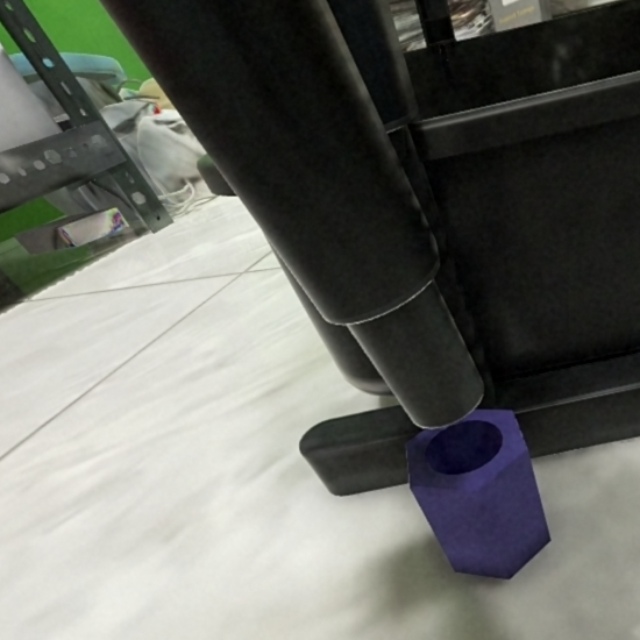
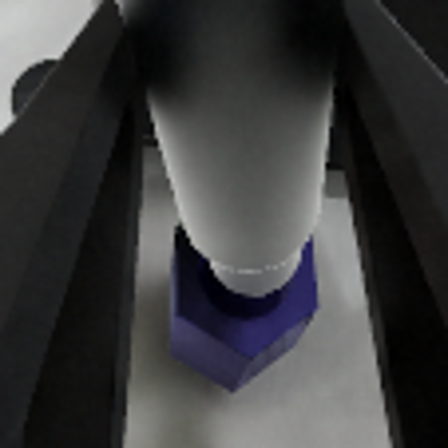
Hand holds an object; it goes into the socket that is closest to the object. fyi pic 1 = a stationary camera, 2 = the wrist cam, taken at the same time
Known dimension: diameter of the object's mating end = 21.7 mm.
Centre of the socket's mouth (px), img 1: [463, 445]
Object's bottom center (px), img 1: [448, 401]
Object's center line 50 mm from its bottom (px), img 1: [336, 209]
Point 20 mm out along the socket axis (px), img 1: [442, 389]
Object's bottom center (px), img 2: [254, 245]
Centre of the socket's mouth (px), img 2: [246, 266]
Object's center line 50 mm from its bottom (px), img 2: [247, 166]
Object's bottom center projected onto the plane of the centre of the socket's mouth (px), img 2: [247, 266]
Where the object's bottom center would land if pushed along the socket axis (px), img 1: [464, 445]

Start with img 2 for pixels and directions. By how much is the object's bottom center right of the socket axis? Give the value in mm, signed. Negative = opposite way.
0.3

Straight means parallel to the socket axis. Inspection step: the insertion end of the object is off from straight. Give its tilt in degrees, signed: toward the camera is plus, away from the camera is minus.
-4°

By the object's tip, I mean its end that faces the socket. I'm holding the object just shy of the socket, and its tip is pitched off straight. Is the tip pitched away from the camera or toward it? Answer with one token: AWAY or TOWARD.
AWAY

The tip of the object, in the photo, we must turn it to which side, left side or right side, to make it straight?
left

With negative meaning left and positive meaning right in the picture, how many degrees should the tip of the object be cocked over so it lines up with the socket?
-7°
